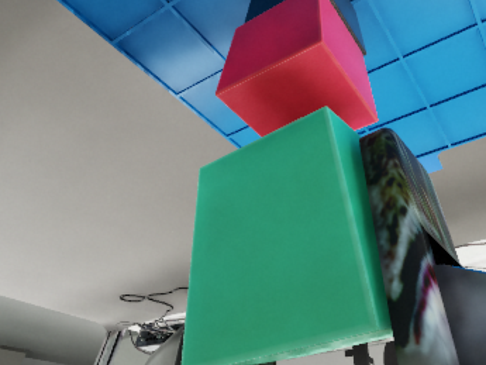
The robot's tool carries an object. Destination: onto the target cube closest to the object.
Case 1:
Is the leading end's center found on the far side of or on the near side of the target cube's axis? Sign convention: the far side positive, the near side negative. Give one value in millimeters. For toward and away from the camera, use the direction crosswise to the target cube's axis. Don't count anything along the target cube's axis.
+2
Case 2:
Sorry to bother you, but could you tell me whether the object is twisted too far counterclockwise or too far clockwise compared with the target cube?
Counterclockwise
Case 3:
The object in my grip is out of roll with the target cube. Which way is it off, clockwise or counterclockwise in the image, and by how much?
Counterclockwise, by 2°.
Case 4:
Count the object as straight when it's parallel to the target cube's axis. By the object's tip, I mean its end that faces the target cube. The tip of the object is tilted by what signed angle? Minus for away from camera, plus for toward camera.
+8°
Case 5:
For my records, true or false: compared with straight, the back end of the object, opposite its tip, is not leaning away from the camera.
False
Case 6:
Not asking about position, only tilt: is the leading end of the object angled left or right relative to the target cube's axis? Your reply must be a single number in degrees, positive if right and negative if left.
-8
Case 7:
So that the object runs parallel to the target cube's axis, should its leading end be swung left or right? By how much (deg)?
right, 8°
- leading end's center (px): [301, 163]
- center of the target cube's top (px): [299, 108]
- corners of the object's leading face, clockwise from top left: [198, 167], [326, 104], [389, 160], [284, 202]
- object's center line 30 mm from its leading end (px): [322, 312]
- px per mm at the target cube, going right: 3.4
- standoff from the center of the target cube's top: 17 mm
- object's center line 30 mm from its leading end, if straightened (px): [299, 310]
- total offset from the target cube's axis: 2 mm
